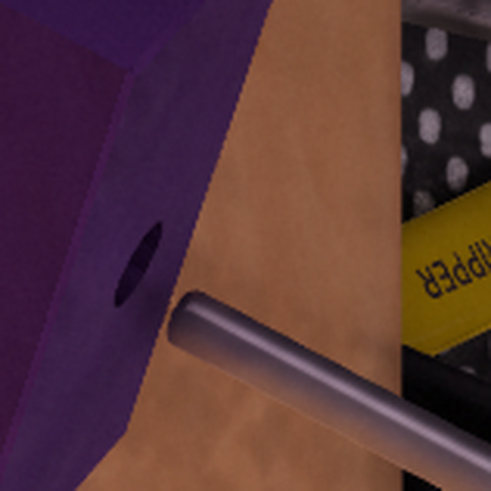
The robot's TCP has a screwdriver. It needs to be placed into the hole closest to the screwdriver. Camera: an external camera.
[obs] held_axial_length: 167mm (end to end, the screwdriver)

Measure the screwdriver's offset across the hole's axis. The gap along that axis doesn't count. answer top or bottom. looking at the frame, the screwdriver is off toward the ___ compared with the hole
bottom

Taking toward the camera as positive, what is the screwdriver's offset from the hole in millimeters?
-7 mm

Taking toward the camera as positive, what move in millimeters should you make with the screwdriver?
7 mm
